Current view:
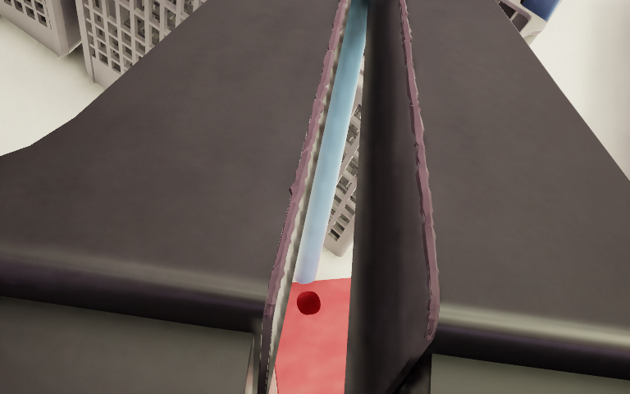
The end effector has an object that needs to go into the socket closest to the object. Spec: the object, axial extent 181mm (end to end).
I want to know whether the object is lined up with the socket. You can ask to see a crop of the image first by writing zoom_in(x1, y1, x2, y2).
zoom_in(230, 220, 340, 330)
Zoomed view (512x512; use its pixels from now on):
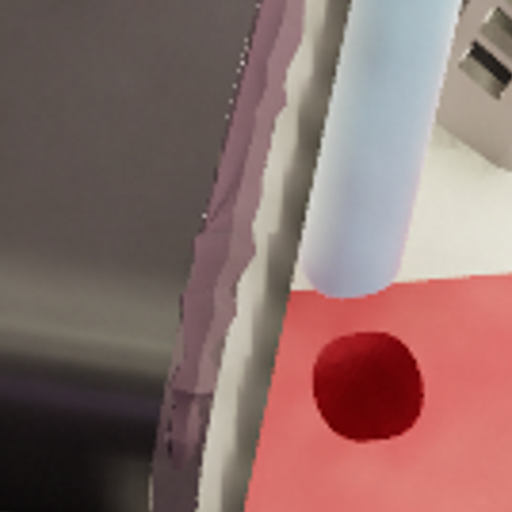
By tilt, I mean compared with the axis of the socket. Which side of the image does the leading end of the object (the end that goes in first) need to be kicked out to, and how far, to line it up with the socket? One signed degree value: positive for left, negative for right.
7.5°
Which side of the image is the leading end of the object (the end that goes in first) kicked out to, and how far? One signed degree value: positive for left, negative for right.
-7.5°
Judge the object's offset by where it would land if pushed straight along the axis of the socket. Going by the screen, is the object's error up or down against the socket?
The error is up on the screen.
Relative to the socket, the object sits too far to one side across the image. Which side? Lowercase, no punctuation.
left
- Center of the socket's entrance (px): x=368, y=386
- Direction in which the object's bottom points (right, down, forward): [-0.07, 0.42, 0.91]
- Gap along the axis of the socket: 9.7 mm
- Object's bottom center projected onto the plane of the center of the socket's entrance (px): x=324, y=294
